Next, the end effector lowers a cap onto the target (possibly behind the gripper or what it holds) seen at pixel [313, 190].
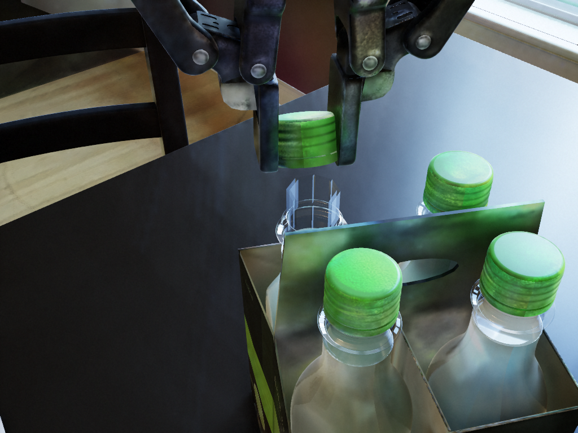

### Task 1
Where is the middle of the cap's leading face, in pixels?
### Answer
[305, 161]

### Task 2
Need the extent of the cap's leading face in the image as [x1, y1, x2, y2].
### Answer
[272, 154, 339, 168]

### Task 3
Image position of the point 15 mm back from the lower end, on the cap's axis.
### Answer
[302, 122]

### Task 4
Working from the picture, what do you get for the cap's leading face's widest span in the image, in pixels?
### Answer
67 px

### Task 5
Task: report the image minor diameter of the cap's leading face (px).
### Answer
13 px

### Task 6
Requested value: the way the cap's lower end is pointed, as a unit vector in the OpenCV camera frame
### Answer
[0.09, 0.96, 0.28]

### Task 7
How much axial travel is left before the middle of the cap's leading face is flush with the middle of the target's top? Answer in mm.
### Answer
8.0 mm

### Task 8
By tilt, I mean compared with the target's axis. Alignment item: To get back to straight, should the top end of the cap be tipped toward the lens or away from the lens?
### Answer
The top end should be tipped 23.8° toward the lens.

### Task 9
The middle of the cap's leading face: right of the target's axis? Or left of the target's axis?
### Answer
left

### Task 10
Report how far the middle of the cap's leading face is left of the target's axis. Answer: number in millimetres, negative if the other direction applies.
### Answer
3.0

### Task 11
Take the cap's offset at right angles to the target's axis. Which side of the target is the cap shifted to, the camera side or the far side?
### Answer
The far side, 7.9 mm.

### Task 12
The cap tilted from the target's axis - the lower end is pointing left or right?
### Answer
right
